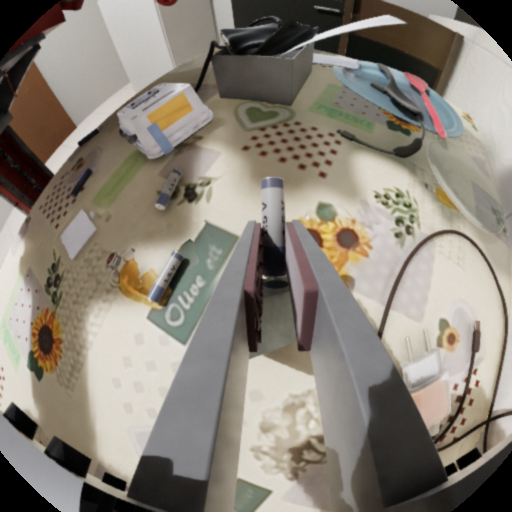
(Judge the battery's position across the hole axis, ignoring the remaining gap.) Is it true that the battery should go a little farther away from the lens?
No
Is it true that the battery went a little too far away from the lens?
Yes
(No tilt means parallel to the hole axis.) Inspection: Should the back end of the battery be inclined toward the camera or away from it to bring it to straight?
The back end should be inclined 8° toward the camera.
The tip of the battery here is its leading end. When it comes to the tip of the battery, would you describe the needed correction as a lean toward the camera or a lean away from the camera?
Away
